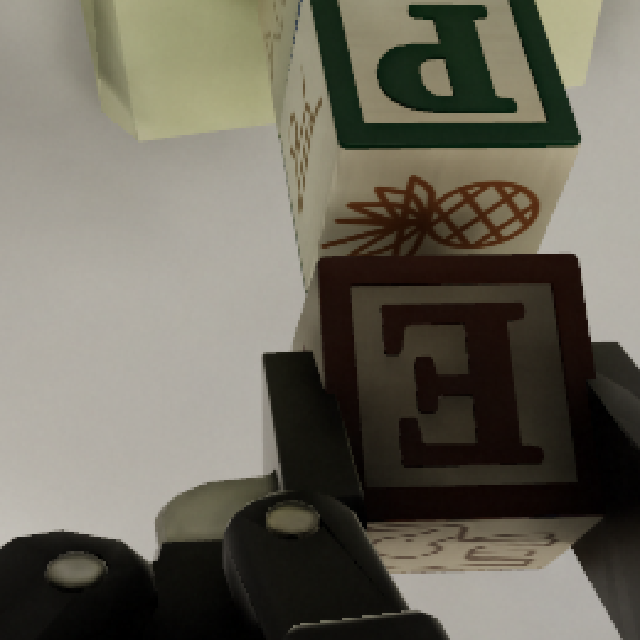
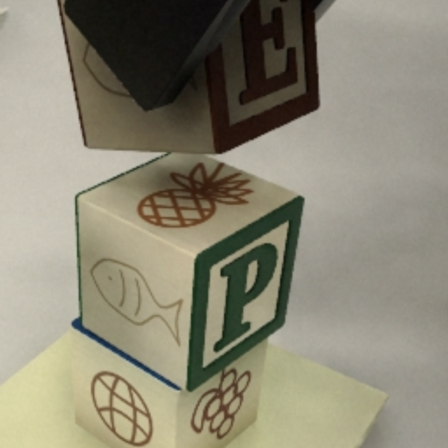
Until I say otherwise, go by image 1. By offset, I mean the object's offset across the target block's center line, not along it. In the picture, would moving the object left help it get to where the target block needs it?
No
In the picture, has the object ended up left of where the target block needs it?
Yes
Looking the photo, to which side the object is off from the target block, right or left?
Left
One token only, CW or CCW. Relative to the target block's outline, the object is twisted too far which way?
CCW
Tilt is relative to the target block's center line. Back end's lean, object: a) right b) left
b
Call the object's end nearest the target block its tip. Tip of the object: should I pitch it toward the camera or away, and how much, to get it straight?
Away, 14°
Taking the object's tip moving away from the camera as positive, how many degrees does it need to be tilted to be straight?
14°
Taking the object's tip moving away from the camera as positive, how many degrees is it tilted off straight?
-14°
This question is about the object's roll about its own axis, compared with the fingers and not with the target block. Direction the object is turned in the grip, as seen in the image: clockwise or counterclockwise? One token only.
clockwise
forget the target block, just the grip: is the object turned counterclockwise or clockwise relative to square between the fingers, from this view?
clockwise
